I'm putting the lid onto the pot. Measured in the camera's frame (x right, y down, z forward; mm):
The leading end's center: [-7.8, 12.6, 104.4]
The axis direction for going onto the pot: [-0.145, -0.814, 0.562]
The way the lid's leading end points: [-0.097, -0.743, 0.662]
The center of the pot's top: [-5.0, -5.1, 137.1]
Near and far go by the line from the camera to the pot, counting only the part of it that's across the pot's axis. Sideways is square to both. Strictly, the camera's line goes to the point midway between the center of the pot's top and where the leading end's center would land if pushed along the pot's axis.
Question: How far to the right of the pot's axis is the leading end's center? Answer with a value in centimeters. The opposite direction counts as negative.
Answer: -0.7
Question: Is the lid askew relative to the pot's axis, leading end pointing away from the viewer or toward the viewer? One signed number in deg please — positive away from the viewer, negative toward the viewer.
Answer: 7
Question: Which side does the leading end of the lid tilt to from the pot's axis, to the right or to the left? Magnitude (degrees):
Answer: right, 2°
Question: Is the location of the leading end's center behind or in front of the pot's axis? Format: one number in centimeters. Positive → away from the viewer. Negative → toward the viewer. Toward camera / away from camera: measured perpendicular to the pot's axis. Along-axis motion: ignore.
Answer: -1.7
